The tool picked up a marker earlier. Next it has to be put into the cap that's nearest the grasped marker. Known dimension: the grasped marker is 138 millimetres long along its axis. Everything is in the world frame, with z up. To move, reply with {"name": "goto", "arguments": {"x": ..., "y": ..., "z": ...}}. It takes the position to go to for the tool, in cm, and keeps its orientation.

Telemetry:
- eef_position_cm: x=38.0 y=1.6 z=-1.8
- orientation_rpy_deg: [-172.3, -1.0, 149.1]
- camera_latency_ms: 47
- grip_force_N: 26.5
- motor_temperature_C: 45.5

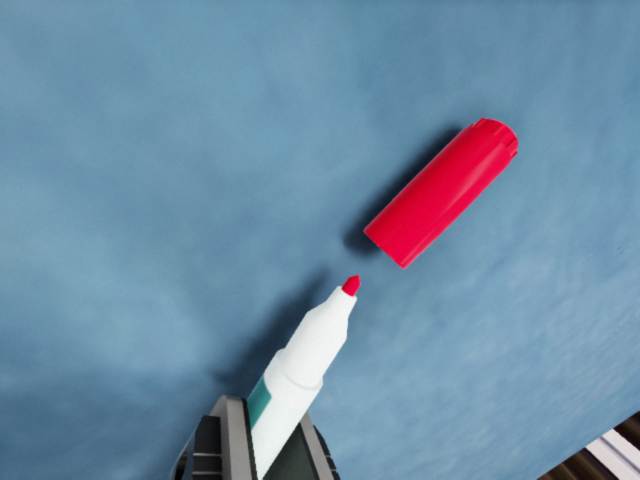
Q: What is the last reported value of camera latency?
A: 47 ms
